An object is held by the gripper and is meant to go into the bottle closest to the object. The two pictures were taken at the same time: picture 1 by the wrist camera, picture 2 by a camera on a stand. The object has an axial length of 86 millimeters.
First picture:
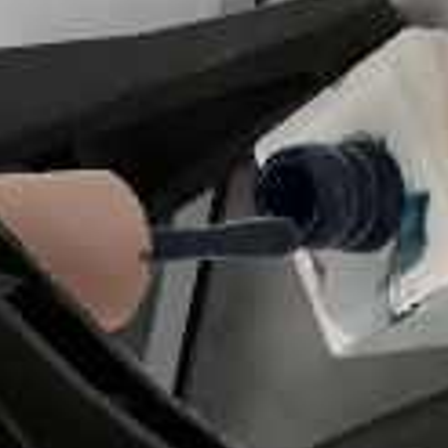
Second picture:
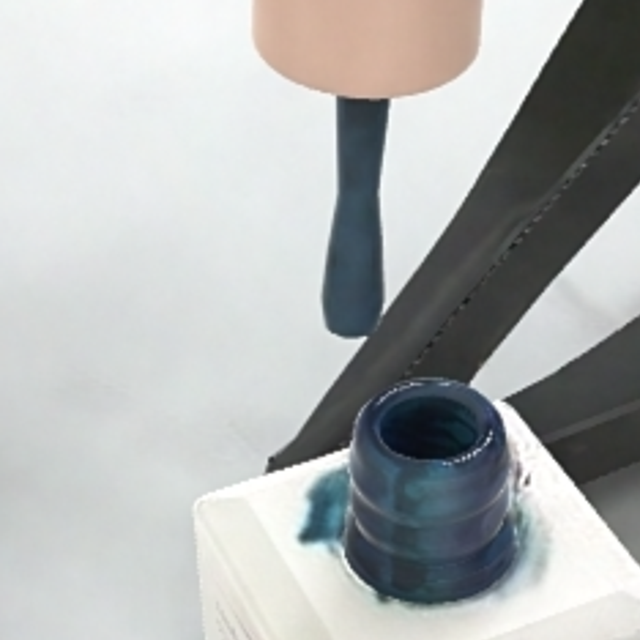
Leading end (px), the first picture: (293, 237)
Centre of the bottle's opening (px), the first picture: (285, 196)
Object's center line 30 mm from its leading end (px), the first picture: (60, 253)
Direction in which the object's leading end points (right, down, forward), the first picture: [0.76, -0.09, 0.65]
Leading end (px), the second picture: (350, 331)
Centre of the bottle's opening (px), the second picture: (429, 421)
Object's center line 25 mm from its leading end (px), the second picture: (365, 40)
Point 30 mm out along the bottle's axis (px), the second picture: (430, 79)
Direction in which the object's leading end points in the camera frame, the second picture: [-0.06, 0.80, 0.60]
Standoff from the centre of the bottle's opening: 5.2 mm
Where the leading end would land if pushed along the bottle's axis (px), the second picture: (352, 384)
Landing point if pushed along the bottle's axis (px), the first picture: (326, 235)
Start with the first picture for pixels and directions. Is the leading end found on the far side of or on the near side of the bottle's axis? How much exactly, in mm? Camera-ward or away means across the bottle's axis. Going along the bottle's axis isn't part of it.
Near side, 5.9 mm
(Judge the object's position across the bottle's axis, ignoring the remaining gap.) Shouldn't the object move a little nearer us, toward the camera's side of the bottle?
No
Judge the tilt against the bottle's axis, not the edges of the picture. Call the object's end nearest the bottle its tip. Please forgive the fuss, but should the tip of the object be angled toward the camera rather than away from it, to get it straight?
No
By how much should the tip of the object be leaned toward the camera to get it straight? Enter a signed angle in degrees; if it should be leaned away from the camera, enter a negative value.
-4°
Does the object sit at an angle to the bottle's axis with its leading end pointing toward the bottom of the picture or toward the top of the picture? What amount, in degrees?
Up, 1°
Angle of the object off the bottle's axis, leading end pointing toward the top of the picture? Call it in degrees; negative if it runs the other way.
1
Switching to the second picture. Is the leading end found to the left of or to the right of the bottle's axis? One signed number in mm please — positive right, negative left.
-5.9
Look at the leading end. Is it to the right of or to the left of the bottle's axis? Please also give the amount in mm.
Left, 5.9 mm
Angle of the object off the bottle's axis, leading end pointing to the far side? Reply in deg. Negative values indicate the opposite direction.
-1
